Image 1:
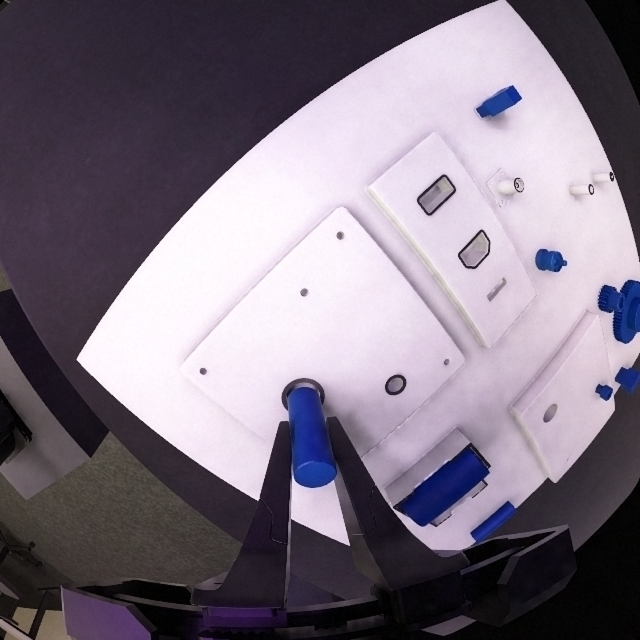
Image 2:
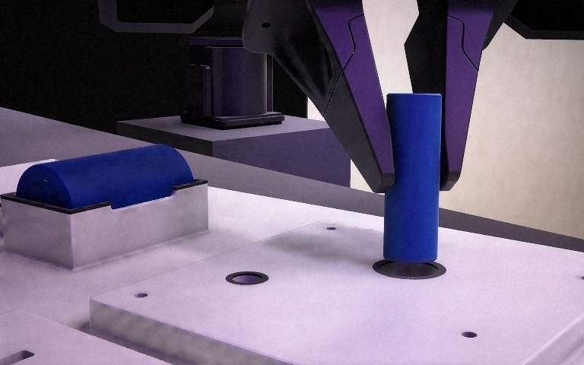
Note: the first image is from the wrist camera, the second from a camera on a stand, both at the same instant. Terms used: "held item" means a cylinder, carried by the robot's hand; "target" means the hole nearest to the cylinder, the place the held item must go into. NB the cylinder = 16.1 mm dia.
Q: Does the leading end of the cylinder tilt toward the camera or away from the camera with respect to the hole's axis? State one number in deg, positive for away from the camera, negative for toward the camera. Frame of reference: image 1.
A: -5.9

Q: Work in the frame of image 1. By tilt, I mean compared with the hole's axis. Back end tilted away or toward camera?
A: away

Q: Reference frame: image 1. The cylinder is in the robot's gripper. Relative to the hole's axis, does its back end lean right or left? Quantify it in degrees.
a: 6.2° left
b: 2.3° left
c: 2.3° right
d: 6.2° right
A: b

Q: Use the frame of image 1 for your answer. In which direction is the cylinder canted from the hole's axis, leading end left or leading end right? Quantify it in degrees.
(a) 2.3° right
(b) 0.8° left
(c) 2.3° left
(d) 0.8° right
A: a

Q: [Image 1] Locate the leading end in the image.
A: (303, 399)

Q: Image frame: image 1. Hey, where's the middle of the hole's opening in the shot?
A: (303, 397)

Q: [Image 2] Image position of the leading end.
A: (410, 258)

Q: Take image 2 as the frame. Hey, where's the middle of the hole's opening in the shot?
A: (409, 267)

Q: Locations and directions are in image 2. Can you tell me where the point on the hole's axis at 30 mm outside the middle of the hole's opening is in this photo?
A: (412, 169)

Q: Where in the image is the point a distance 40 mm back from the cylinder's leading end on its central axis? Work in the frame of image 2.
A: (413, 124)

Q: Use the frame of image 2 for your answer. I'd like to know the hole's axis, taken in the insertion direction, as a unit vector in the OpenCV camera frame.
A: [-0.01, 0.98, 0.20]

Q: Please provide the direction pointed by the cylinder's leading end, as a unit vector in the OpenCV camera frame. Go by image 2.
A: [-0.01, 1.00, 0.09]

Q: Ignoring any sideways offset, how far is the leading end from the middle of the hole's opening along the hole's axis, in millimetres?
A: 3 mm

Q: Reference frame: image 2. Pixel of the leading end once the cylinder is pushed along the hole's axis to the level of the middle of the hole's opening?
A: (409, 268)

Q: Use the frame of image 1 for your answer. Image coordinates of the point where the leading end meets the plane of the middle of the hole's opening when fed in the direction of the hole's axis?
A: (303, 396)

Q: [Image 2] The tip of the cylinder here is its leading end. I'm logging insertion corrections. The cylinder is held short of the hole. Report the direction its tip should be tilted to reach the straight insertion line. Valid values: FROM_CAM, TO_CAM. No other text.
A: FROM_CAM

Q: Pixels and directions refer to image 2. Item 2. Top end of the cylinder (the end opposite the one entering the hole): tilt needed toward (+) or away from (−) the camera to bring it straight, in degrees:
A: 6.3°
